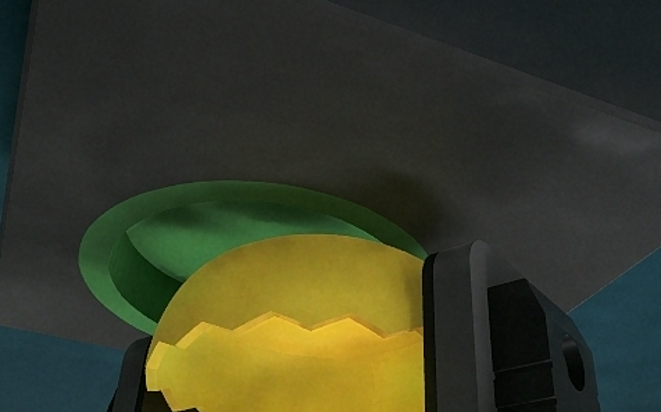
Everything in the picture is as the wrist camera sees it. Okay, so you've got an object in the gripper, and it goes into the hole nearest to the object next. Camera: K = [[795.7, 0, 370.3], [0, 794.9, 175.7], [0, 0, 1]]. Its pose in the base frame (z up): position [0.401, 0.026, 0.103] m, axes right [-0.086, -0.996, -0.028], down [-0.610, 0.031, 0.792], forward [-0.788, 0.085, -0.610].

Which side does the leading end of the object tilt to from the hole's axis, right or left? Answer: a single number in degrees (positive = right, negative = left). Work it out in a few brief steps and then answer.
Leading end at (324, 281)
10 mm back along its center line: (321, 344)
If it were straight, that would be at (320, 342)
The difference has a component of 1.2 px right
At about 6.91 px/mm, that's 1.2 / 6.91 = 0.2 mm
Its tail end leans asin(0.2 / 10) = 1° that way, so its leading end points left
Answer: -1
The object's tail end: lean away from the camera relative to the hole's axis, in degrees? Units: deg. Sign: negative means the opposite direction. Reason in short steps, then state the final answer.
Leading end at (324, 281)
10 mm back along its center line: (321, 344)
If it were straight, that would be at (320, 342)
The difference has a component of 1.9 px away from the camera
At about 3.06 px/mm, that's 1.9 / 3.06 = 0.6 mm
Its tail end leans asin(0.6 / 10) = 3° that way, so its leading end points towards the camera
Answer: 3
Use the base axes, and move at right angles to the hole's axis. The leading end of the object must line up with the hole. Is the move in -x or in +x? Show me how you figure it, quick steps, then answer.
Move right ≈ -10.1 mm, along [-0.21, -0.98, 0.00]
Move away from the camera ≈ 16.9 mm, along [-0.98, 0.21, 0.00]
x: -10.1 × -0.21 + 16.9 × -0.98 = -14.4 mm
Answer: -x
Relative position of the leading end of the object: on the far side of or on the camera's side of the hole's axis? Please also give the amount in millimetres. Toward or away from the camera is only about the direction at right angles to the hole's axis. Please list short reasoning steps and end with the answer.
Leading end at (324, 281), hole at (261, 287)
Gap along the axis ≈ 7.4 mm
Pushed straight in, it lands at (327, 240)
Its miss has a component of 52.5 px towards the camera
Scale that way ≈ 3.12 px/mm
Offset = 52.5 / 3.12 = 16.8 mm
Answer: 16.8 mm to the camera's side
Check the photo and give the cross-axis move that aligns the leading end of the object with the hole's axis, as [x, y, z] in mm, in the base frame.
[-14.3, 13.5, 0.0]
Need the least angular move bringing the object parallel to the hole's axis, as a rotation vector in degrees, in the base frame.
[0, 4, 0]
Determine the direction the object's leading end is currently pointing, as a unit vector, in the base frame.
[0.06, 0.00, -1.00]
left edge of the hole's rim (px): (109, 274)
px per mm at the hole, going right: 5.8
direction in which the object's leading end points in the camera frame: [0.02, -0.83, 0.56]
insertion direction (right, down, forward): [0.03, -0.79, 0.61]
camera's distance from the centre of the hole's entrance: 14.1 cm
